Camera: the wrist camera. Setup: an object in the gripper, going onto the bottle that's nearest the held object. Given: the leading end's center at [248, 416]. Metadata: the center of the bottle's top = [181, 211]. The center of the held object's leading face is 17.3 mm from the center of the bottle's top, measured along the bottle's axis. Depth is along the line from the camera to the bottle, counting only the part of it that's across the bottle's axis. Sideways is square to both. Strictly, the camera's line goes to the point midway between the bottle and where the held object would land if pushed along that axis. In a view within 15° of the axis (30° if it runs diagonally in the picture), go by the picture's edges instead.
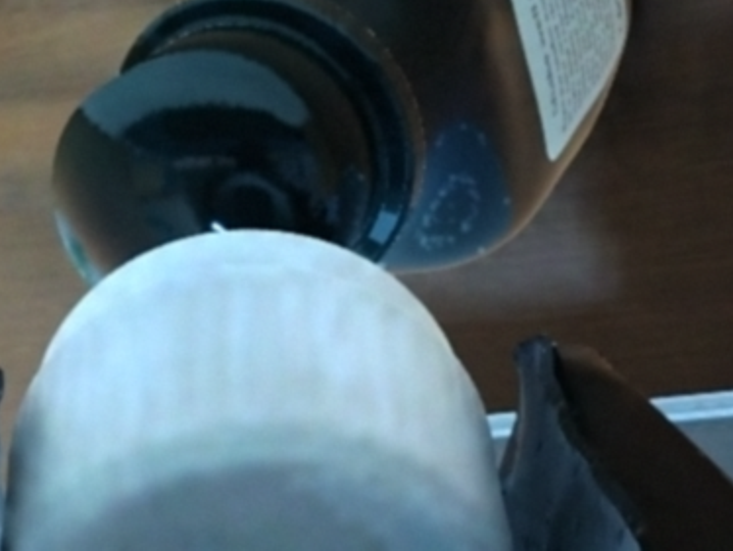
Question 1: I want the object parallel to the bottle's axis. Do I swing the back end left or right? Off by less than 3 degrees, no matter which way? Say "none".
Left
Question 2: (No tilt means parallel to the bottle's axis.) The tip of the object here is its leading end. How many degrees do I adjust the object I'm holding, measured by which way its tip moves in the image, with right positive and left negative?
22°
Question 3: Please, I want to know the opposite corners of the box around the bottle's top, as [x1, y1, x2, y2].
[50, 69, 322, 349]
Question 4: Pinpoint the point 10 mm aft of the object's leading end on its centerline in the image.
[253, 516]
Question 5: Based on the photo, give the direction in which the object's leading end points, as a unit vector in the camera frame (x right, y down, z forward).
[0.00, -0.34, 0.94]
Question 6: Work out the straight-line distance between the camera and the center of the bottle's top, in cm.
12.2 cm
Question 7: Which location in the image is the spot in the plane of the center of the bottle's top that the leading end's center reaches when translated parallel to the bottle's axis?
[337, 306]
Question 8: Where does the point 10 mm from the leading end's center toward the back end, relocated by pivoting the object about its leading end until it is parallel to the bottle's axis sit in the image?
[183, 497]
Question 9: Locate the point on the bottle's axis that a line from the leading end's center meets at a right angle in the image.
[73, 304]
